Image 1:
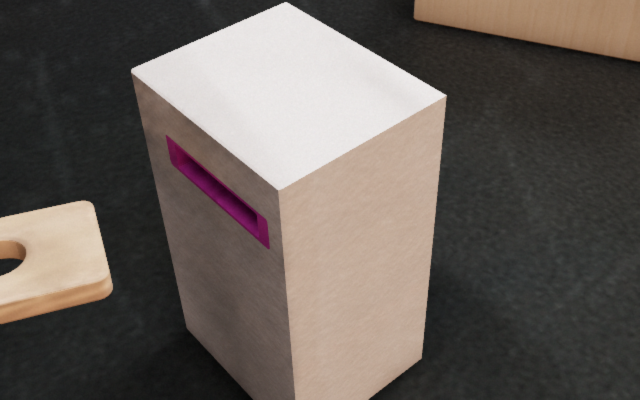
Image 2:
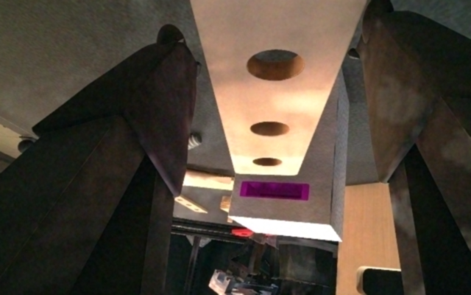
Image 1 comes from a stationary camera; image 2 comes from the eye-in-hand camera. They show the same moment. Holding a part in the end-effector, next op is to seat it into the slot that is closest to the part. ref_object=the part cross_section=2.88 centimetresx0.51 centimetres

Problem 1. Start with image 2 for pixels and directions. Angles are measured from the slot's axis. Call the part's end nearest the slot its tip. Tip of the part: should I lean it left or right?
Right.
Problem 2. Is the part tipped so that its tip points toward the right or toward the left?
Its tip points toward the left.
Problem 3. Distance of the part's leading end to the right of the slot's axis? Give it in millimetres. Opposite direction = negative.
4.4
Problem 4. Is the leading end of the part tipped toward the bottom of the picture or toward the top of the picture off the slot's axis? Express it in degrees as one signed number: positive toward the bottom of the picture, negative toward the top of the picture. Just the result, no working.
-6.6
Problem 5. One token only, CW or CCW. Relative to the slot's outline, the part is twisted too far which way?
CCW
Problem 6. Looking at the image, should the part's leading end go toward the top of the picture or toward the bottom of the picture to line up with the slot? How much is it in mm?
Down, 1.7 mm
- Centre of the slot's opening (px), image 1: (215, 189)
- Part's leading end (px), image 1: (103, 244)
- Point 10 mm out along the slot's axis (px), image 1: (176, 210)
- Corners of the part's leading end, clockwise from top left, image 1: (91, 198), (112, 275), (116, 295), (95, 217)
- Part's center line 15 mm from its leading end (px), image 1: (28, 261)
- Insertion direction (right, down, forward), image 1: [0.76, -0.45, 0.46]
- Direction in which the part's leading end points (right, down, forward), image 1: [0.93, -0.22, 0.28]
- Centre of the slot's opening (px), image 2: (273, 190)
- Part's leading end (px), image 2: (266, 169)
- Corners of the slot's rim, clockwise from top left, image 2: (247, 182), (302, 185), (301, 198), (245, 195)
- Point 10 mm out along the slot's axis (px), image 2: (267, 184)
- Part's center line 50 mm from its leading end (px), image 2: (268, 130)
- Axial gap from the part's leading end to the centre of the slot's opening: 25.8 mm
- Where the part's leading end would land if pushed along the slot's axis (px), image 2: (281, 186)
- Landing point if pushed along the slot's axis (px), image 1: (206, 189)
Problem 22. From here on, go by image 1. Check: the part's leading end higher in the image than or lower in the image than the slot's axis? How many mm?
Higher, 1.1 mm
